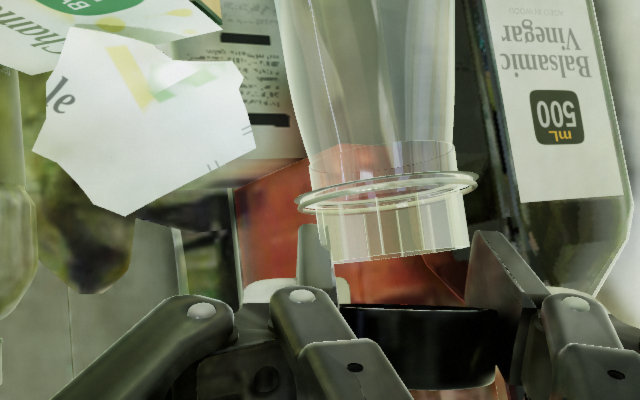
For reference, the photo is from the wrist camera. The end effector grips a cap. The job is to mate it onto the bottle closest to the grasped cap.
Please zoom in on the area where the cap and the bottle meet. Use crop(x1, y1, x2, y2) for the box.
crop(240, 140, 500, 400)
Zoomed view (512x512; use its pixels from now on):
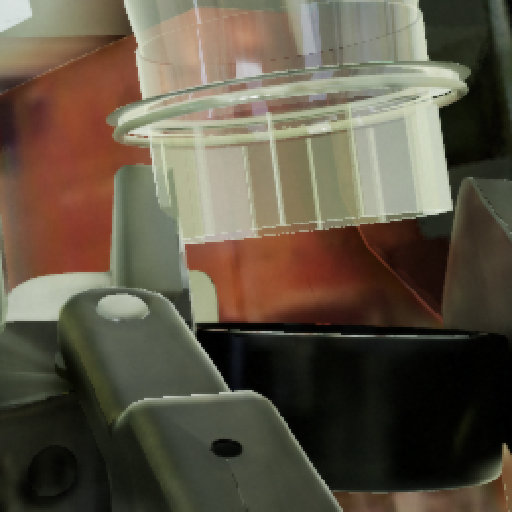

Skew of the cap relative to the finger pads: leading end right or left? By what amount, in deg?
0 deg

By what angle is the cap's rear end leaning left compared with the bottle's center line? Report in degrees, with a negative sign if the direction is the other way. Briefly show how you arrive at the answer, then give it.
Leading end at [329, 327]
10 mm back along its center line: [328, 414]
If it were straight, that would be at [340, 413]
The difference has a component of 12.4 px left
At about 8.61 px/mm, that's 12.4 / 8.61 = 1.4 mm
Its rear end leans asin(1.4 / 10) = 8° that way, so its leading end points right
Final answer: 8

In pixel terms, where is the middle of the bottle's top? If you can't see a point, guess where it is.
[302, 228]

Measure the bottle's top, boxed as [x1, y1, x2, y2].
[161, 209, 449, 245]

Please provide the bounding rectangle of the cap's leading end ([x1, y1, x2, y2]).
[157, 320, 506, 337]

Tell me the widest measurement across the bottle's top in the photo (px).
290 px

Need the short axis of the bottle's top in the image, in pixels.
9 px

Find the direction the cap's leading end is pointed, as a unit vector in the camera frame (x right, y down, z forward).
[0.03, -0.99, 0.12]

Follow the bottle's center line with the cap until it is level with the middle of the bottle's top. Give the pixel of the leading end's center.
[316, 226]

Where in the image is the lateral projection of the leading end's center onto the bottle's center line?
[315, 329]
